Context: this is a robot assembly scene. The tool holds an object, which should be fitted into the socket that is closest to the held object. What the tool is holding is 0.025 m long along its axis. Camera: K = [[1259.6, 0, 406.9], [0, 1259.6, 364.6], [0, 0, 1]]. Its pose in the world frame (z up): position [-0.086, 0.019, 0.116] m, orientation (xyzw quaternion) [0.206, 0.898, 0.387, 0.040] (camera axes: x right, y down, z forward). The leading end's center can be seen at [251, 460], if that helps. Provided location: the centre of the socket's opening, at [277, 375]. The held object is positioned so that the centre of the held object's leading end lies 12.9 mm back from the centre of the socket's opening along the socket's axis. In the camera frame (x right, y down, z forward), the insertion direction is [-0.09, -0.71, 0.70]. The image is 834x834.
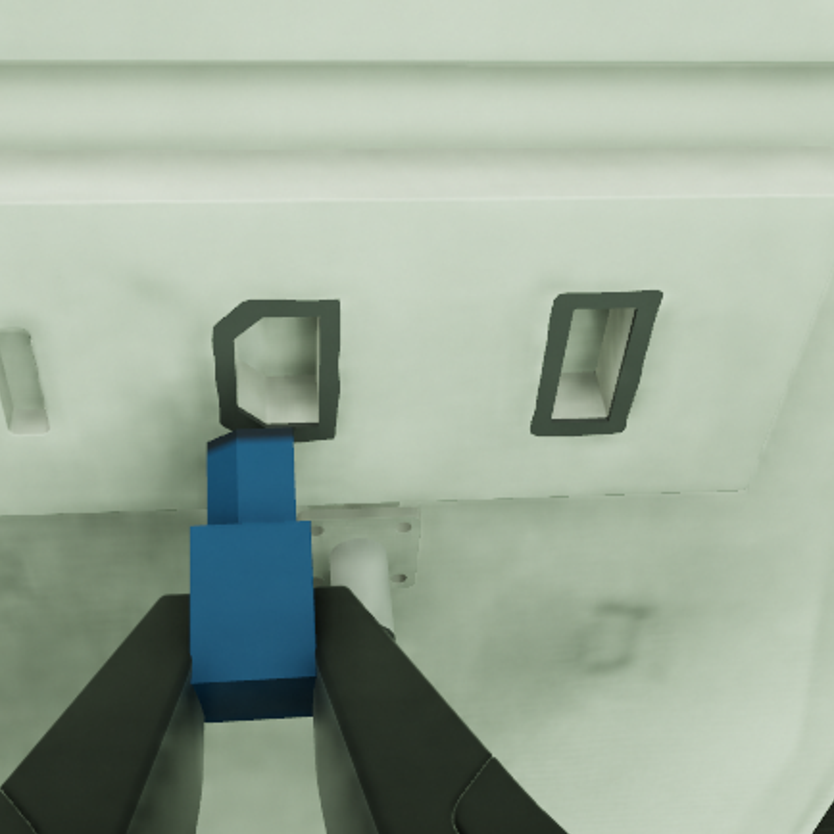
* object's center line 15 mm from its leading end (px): [254, 597]
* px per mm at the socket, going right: 8.8
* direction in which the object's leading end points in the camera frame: [-0.07, -0.90, 0.42]
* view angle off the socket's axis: 45.9°
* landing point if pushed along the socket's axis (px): [251, 373]

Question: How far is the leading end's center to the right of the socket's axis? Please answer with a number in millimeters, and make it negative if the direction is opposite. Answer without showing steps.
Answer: -3.0

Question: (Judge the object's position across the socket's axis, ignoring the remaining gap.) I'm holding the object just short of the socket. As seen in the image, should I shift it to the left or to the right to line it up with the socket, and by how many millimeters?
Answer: To the right, 3.0 mm

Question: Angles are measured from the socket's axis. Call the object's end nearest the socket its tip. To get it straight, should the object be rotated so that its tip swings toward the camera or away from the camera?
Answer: Away from the camera

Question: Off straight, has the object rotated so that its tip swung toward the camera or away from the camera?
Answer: Toward the camera

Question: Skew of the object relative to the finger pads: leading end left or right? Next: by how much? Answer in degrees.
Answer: 0.0°

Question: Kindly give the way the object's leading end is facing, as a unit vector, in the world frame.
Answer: [-0.14, -0.30, -0.94]

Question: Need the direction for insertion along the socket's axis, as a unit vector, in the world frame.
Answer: [0.00, 0.00, -1.00]

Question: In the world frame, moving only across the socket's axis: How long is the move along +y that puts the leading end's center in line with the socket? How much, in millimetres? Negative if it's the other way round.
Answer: +1.6

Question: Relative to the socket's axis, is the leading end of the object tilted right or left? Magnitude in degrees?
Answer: 0.8° left
